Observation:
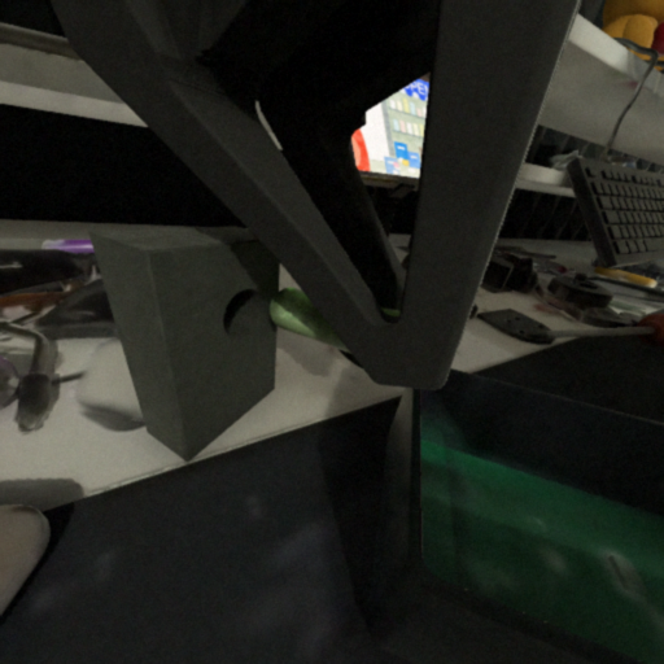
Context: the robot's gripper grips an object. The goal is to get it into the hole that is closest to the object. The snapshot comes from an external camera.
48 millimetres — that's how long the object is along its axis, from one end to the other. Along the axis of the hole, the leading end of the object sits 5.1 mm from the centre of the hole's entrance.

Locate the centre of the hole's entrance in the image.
(246, 314)

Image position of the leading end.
(282, 306)

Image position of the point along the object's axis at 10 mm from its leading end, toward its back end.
(303, 312)

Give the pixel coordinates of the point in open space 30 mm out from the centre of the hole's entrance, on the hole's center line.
(332, 348)

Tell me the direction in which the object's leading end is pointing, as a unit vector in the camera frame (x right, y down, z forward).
[-0.75, -0.25, 0.61]

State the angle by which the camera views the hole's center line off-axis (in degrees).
51 degrees

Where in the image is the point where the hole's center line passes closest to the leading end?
(259, 319)

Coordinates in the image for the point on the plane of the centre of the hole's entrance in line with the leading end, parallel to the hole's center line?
(270, 301)

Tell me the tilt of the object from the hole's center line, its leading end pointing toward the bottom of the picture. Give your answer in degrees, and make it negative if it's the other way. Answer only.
+2

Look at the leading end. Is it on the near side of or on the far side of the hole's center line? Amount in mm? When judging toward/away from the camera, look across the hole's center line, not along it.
Far side, 9.4 mm

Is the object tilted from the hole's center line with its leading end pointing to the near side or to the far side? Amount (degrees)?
Far side, 17 degrees

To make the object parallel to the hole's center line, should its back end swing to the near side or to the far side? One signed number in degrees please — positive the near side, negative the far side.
-17

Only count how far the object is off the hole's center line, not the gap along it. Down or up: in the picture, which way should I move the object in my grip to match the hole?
down

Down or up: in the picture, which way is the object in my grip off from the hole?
up

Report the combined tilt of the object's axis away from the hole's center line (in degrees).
17 degrees
